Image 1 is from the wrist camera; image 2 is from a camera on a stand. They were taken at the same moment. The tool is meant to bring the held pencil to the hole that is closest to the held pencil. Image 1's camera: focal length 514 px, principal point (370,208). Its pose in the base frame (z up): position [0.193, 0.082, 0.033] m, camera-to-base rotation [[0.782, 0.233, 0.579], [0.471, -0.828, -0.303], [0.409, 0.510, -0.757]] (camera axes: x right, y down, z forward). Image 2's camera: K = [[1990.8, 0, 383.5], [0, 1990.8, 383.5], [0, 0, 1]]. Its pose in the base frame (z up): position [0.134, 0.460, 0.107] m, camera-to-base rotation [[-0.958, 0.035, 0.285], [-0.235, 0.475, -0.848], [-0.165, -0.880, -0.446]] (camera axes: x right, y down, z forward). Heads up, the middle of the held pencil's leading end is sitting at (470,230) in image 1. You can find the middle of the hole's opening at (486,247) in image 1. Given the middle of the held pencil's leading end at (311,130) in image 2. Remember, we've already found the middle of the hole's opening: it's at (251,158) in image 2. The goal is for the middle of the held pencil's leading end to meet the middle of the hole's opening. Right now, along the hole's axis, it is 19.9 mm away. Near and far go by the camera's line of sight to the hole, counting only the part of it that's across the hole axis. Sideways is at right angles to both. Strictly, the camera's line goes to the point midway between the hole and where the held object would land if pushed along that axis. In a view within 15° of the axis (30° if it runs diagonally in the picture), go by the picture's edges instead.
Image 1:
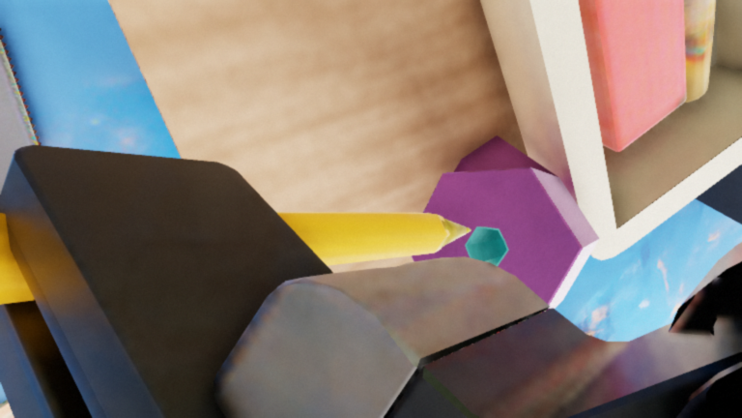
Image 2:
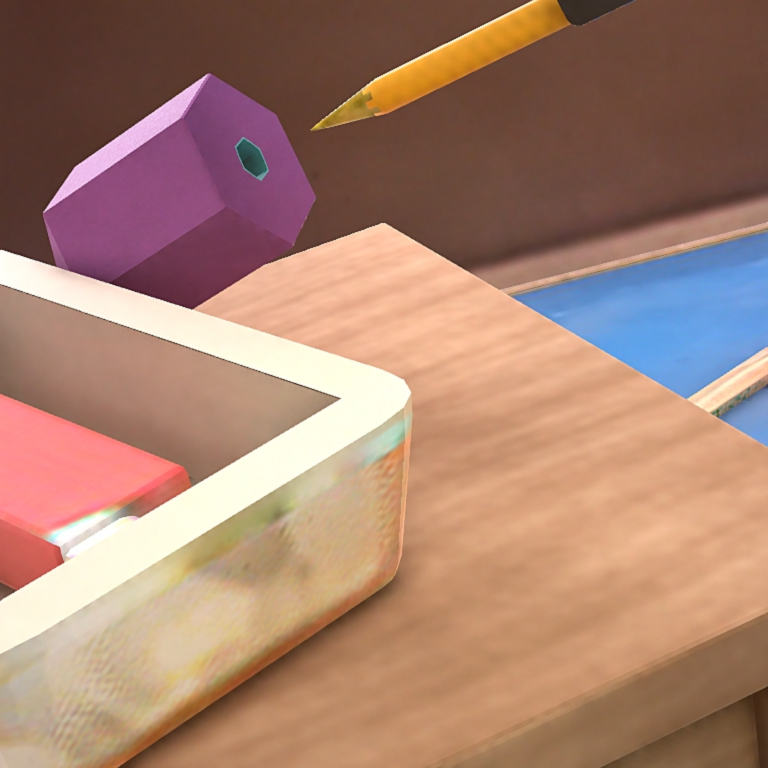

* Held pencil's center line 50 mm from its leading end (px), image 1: (313,238)
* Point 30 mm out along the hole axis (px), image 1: (445,256)
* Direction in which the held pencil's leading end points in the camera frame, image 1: [0.60, 0.01, 0.80]
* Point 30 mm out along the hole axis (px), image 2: (348,95)
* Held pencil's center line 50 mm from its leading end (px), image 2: (503,36)
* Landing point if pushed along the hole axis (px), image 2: (247,172)
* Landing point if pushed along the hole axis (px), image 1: (494,227)
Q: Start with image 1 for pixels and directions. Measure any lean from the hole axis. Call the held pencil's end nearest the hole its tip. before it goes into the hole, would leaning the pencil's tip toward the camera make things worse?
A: yes
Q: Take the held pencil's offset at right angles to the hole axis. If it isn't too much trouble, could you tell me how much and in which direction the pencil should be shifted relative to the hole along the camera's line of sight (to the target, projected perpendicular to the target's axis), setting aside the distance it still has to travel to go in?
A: 3.0 mm away from the camera
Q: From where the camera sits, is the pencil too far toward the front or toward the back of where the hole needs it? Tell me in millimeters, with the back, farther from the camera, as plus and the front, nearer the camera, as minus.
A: -3.0 mm
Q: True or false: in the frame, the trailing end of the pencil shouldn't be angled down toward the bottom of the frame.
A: False
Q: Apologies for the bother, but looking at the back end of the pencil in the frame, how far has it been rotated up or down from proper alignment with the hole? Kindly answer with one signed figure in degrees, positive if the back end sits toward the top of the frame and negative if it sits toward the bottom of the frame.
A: +2.0°
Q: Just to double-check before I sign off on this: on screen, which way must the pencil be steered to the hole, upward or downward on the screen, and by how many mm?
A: Downward, 4.7 mm
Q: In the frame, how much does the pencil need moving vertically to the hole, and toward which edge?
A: 4.7 mm, toward the bottom edge
